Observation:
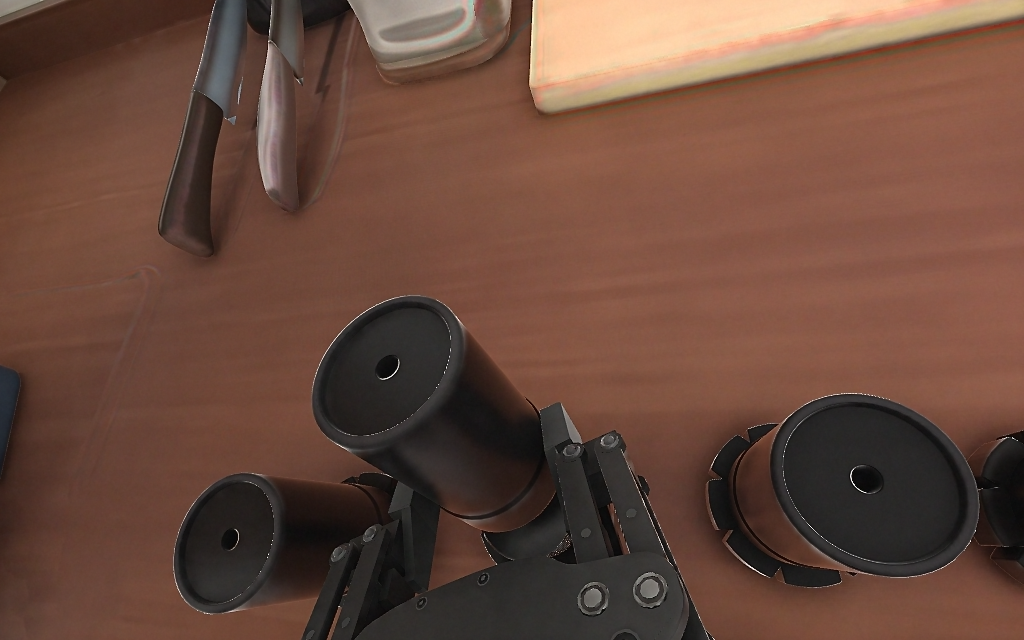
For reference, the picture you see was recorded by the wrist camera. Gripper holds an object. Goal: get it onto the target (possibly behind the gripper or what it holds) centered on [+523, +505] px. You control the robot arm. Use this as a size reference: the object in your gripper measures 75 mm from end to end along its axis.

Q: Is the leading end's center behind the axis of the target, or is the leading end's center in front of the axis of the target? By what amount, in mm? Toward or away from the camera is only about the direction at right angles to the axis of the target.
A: behind, 7.9 mm
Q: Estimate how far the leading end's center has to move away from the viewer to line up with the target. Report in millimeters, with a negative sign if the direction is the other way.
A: -7.9
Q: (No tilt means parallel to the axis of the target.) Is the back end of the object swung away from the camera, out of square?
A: Yes
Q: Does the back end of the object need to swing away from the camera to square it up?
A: No
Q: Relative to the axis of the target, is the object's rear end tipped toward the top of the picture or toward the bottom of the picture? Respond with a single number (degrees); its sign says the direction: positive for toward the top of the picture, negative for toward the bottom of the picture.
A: 9.2
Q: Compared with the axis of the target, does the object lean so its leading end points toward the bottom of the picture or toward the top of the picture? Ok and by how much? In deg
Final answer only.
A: down, 9.2 degrees
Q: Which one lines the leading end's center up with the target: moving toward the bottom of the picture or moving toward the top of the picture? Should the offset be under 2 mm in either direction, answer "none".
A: down
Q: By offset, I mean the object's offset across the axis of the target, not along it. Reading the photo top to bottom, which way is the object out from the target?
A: Toward the top
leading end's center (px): [503, 466]
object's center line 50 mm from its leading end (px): [434, 407]
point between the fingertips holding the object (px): [488, 455]
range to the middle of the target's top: 18.2 cm
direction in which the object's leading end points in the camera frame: [0.36, 0.55, 0.75]
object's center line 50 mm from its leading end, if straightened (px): [445, 442]
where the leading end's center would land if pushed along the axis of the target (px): [511, 470]
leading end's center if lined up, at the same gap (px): [515, 504]
